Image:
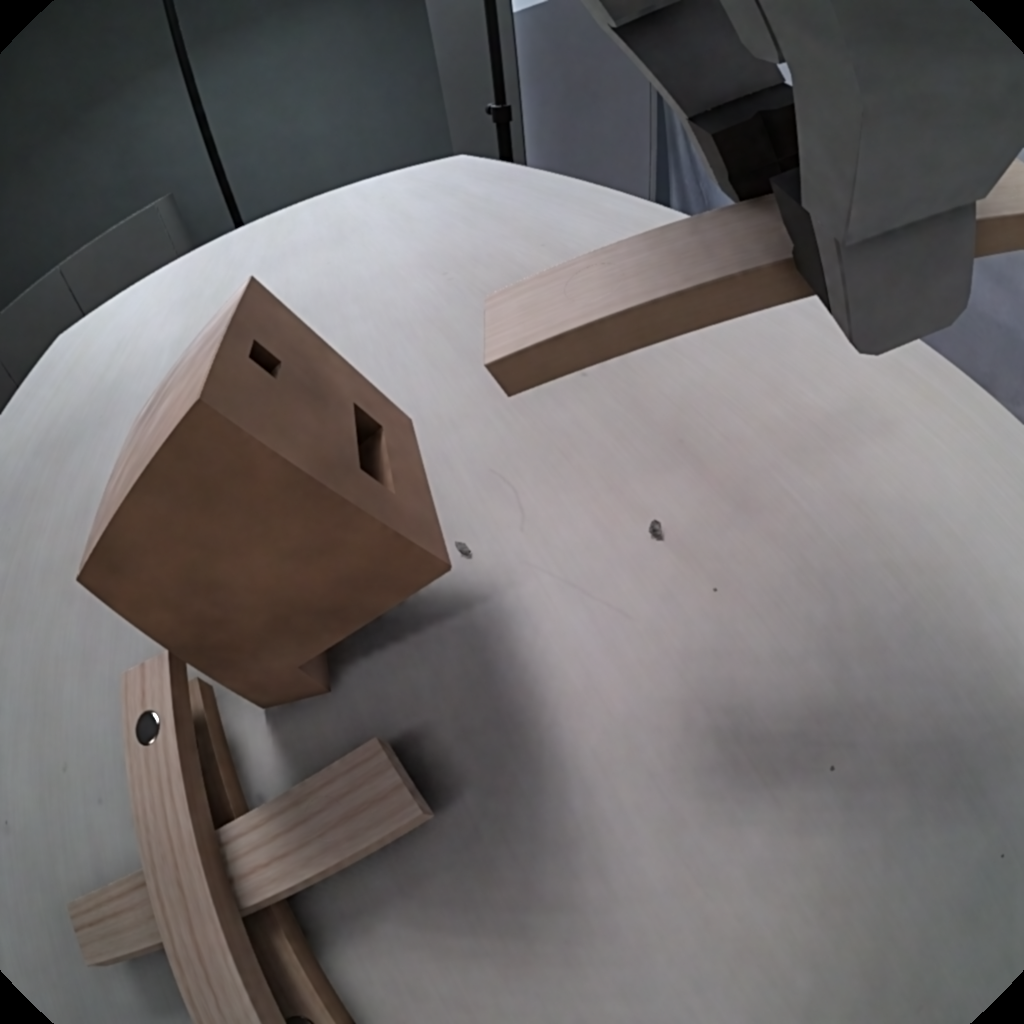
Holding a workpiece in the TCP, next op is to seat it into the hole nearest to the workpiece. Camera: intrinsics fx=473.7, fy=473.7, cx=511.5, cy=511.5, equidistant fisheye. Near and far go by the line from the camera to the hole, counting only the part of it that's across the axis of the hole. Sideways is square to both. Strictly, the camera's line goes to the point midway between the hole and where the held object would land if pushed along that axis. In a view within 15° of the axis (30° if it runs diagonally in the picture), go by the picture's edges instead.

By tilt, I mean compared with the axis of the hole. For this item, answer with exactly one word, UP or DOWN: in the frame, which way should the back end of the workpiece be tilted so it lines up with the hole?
UP
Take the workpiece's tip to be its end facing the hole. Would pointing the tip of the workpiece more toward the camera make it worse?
No
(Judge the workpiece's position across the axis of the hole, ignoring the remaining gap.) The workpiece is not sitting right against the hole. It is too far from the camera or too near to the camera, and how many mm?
Too near to the camera, by 3.8 mm.
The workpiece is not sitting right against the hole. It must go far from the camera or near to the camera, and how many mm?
Far from the camera, by 3.8 mm.
